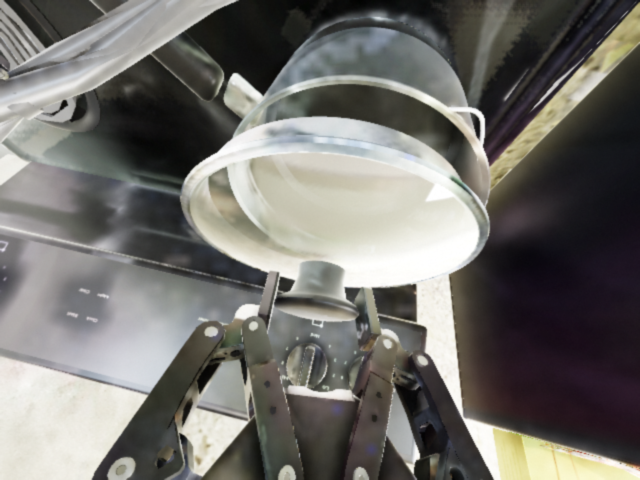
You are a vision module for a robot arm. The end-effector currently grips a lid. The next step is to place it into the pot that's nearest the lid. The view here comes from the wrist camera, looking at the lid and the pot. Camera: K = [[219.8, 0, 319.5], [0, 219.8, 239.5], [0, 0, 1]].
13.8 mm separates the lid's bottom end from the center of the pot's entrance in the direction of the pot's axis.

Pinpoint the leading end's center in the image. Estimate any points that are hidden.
[329, 224]

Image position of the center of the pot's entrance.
[343, 213]

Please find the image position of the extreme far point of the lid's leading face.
[322, 263]

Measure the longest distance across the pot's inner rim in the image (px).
256 px

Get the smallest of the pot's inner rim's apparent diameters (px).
181 px

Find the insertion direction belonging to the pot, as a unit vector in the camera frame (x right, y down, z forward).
[0.21, -0.83, 0.52]

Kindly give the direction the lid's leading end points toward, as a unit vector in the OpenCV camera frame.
[0.13, -0.89, 0.44]

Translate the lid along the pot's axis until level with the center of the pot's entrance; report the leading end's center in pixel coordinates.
[332, 211]

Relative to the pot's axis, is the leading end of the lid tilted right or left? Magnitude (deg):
Left, 4°

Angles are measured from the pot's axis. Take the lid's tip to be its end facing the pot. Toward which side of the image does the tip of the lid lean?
Left

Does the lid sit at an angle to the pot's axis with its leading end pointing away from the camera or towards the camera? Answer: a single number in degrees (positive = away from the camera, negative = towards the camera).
-5

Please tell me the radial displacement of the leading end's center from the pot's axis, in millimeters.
9 mm
